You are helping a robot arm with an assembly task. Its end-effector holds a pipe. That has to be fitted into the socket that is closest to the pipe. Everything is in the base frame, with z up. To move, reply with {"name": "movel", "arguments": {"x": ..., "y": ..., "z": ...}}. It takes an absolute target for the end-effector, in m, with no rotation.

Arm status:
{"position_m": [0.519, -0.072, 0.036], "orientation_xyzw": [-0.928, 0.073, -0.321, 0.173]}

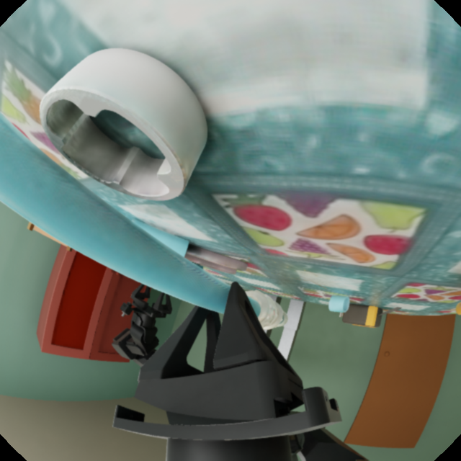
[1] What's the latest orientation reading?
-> [-0.928, 0.073, -0.321, 0.173]
